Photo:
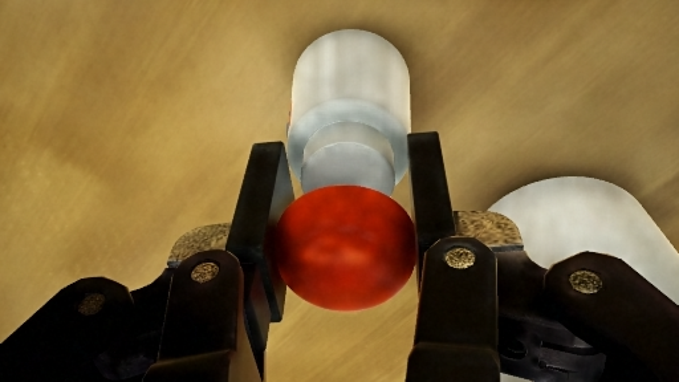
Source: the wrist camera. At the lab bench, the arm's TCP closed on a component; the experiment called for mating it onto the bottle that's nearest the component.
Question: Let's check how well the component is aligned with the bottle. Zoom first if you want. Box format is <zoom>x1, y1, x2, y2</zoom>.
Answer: <zoom>240, 80, 470, 310</zoom>
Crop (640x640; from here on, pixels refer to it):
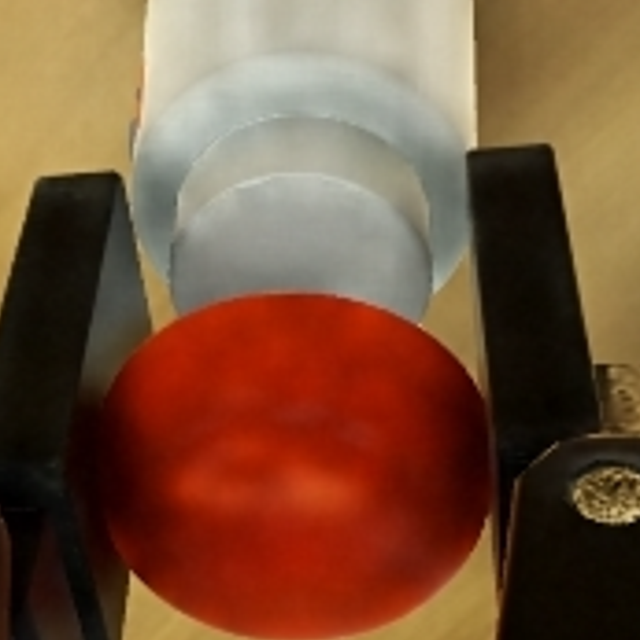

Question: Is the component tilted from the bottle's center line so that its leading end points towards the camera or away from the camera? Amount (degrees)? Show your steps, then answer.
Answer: If it were straight, the component would be seen about 42° from end-on
It's seen about 43° from end-on
Its rear end leans 43 - 42 = 1° away from the camera, so its leading end points towards the camera
Answer: 1 degree towards

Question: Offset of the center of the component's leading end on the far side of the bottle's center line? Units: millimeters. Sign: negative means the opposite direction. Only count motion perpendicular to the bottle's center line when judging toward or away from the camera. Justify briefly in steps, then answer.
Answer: Leading end at x=295, y=442, bottle at x=299, y=288
Gap along the axis ≈ 16.4 mm
Pushed straight on, it lands at x=299, y=312
Its miss has a component of 23.2 px away from the camera
Scale that way ≈ 9.55 px/mm
Offset = 23.2 / 9.55 = 2.4 mm
Answer: 2.4
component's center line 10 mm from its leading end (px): x=291, y=537
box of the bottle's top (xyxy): [168, 178, 430, 389]
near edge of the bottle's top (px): x=303, y=176
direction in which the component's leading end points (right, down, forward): [0.04, -0.62, 0.79]
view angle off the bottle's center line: 36 degrees
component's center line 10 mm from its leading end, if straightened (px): x=291, y=535
